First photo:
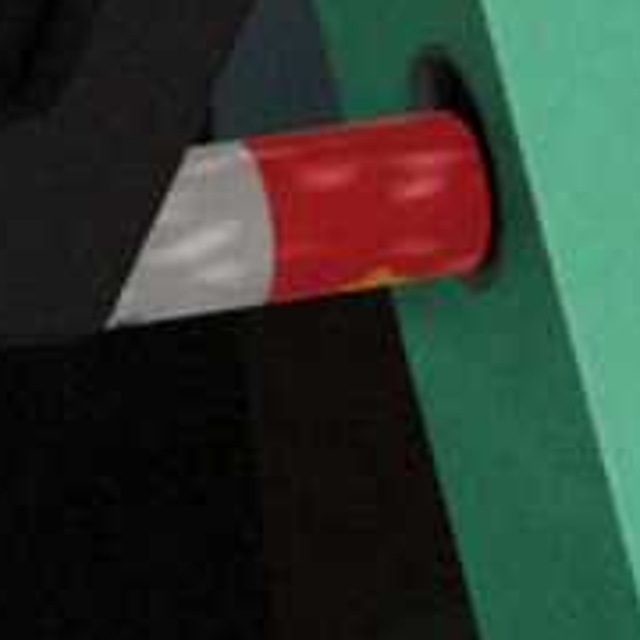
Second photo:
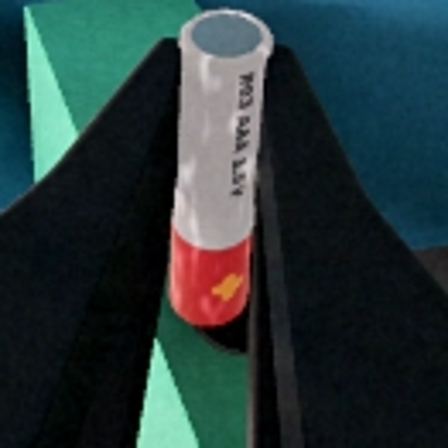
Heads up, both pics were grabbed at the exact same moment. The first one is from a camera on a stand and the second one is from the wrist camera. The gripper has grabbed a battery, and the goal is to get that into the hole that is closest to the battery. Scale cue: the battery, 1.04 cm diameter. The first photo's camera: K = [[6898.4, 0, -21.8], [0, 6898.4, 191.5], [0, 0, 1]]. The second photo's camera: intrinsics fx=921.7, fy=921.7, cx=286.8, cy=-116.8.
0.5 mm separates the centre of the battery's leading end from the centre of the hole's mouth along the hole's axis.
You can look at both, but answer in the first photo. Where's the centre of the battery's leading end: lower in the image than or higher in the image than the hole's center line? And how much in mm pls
1.5 mm lower

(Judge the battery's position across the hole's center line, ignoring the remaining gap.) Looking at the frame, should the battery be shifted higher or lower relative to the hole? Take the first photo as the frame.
Higher

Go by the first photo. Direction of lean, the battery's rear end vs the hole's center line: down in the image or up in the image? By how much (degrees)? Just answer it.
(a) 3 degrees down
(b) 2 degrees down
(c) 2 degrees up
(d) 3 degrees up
d

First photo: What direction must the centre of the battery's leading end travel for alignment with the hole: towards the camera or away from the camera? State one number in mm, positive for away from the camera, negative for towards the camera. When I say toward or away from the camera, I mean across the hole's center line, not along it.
5.2

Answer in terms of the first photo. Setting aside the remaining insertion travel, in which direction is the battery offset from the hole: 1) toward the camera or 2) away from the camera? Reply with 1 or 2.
1
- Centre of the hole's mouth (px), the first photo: (455, 167)
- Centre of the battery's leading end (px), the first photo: (478, 187)
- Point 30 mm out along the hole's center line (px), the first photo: (13, 263)
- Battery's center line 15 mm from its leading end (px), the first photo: (254, 221)
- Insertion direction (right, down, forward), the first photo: [0.94, -0.20, 0.26]
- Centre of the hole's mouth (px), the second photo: (248, 303)
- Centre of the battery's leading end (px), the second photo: (208, 299)
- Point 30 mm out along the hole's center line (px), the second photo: (261, 124)
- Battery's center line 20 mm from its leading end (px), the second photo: (215, 190)
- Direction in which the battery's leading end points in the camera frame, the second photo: [-0.09, 0.88, 0.46]
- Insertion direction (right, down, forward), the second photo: [-0.07, 0.91, 0.41]
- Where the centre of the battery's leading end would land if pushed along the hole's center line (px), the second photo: (208, 302)
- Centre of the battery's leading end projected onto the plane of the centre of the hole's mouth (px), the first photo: (486, 185)
